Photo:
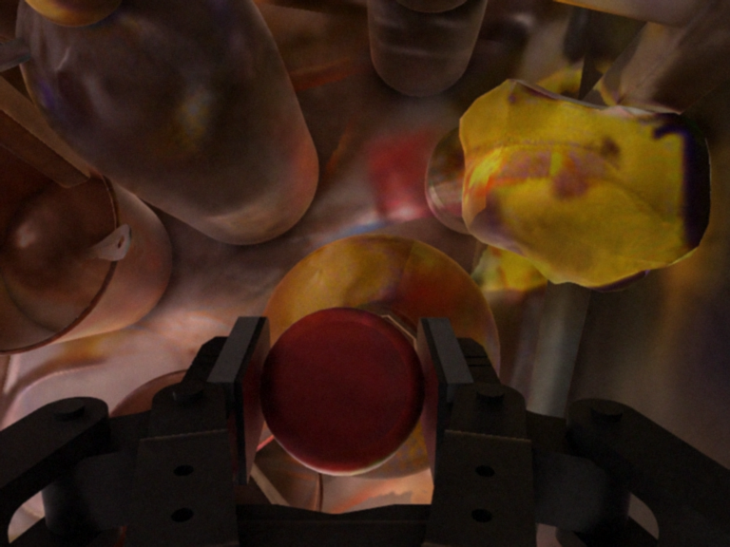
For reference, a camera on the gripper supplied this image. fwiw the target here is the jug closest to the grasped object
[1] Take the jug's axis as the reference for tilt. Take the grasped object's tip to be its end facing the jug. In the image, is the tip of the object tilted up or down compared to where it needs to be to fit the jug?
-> down
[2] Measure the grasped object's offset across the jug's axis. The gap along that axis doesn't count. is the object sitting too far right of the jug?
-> no
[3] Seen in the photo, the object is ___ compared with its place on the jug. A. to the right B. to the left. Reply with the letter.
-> B
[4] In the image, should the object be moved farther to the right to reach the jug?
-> Yes
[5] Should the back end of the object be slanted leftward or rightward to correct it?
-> It should be slanted leftward.
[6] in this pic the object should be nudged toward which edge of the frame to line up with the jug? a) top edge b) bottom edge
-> a
